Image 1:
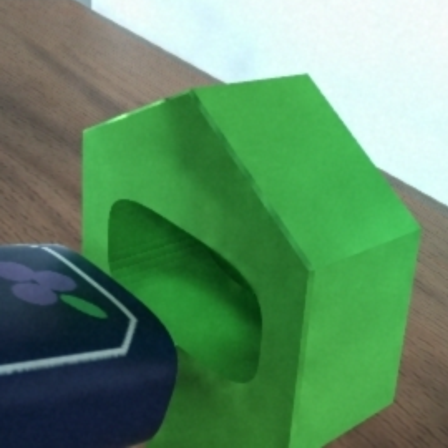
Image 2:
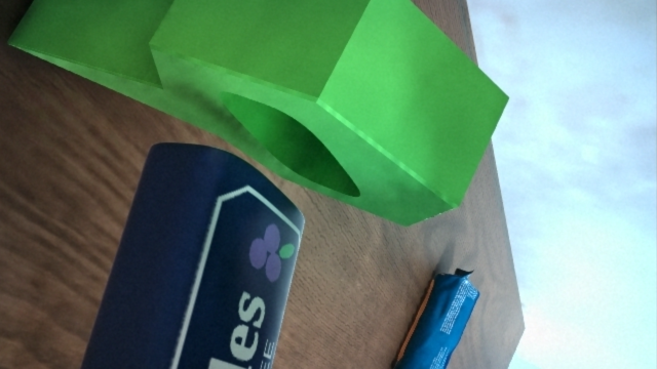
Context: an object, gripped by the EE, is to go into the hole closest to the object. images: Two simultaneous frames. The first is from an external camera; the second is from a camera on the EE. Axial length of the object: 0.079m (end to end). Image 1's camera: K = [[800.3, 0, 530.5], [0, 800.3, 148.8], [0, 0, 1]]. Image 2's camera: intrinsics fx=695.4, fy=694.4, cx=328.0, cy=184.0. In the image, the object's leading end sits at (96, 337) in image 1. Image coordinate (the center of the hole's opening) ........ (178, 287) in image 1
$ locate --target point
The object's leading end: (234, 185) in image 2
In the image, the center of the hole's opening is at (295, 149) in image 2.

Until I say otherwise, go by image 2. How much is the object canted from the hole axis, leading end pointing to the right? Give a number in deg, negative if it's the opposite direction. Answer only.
-13
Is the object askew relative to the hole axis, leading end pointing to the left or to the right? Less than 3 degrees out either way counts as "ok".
Left
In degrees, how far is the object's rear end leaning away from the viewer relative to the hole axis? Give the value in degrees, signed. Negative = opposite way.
-9
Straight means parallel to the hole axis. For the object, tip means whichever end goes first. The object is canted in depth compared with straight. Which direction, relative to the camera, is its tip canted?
Away from the camera
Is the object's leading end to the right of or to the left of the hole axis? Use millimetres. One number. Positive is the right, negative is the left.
-7
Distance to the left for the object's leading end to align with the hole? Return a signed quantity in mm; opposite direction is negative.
-7
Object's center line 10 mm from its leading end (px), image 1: (31, 346)
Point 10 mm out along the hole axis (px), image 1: (119, 308)
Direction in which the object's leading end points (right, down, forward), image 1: [0.49, 0.08, 0.87]
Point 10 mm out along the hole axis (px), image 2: (271, 194)
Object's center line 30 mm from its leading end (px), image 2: (193, 341)
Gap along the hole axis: 12 mm
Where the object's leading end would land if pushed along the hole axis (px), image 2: (263, 133)
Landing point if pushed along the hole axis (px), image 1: (165, 312)
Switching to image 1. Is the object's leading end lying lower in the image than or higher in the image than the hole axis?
Lower
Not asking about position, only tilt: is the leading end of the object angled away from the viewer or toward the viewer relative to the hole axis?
Away
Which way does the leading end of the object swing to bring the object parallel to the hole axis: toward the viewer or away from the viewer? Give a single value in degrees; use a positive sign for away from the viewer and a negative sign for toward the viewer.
-9
